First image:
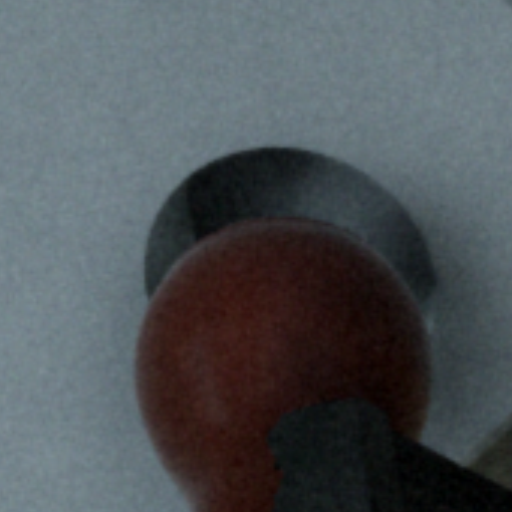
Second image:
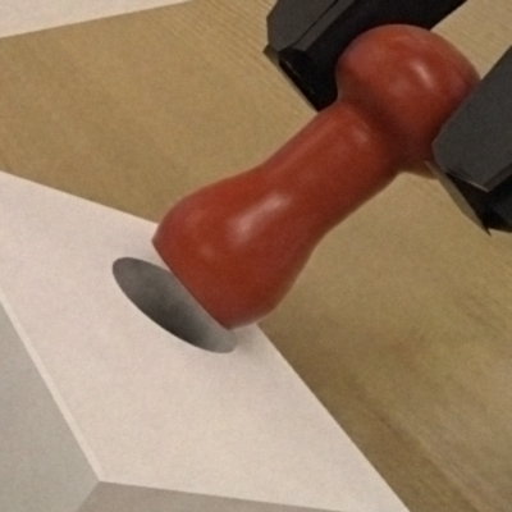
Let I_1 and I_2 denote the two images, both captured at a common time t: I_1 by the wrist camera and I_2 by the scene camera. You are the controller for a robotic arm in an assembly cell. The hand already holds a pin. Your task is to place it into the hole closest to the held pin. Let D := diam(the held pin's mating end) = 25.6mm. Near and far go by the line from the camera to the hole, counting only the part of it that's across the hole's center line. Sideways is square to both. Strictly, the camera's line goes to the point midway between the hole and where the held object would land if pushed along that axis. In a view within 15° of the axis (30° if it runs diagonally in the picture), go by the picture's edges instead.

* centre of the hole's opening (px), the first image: [288, 287]
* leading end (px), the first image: [278, 310]
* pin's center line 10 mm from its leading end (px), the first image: [284, 388]
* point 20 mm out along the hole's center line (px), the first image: [241, 396]
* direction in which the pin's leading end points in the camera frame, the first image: [-0.06, -0.75, 0.66]
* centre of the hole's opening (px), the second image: [175, 303]
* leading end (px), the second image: [189, 285]
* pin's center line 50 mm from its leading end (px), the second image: [421, 93]
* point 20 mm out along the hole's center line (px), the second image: [240, 214]
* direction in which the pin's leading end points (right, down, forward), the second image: [-0.74, 0.64, 0.22]
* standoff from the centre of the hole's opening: 4 mm
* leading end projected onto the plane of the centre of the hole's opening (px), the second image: [175, 304]
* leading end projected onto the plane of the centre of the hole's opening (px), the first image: [288, 288]
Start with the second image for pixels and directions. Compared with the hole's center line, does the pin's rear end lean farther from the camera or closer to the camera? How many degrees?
farther, 14°
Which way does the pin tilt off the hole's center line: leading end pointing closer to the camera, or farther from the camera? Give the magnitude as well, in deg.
closer, 14°
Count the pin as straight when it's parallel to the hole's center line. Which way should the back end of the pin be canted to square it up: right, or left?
It should be canted left.
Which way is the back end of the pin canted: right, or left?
It's canted right.
